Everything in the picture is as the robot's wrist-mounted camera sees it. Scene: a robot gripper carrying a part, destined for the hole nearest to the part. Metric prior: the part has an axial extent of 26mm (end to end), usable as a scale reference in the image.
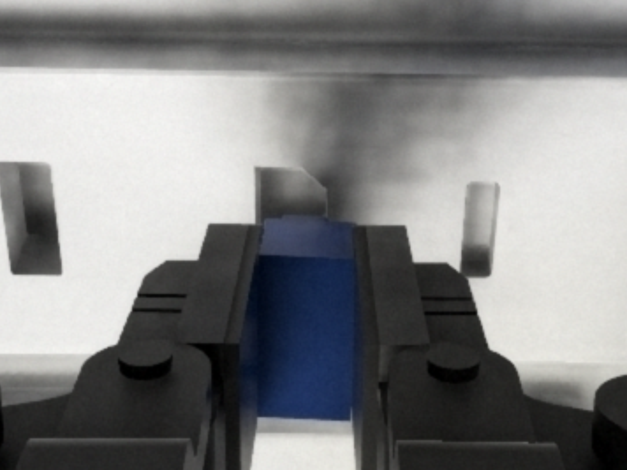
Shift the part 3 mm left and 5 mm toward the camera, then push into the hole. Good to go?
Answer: Not yet. Swing the part's tail end 19° away from the camera, pivoting on its leading end. Then make that move, and guide it straight in.
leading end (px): (308, 271)
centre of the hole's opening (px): (291, 222)
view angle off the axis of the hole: 34°
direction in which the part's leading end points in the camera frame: [0.00, -0.20, 0.98]
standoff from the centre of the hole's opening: 4 mm
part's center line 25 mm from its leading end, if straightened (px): (304, 392)
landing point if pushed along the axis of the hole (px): (309, 253)
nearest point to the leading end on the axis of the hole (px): (290, 240)
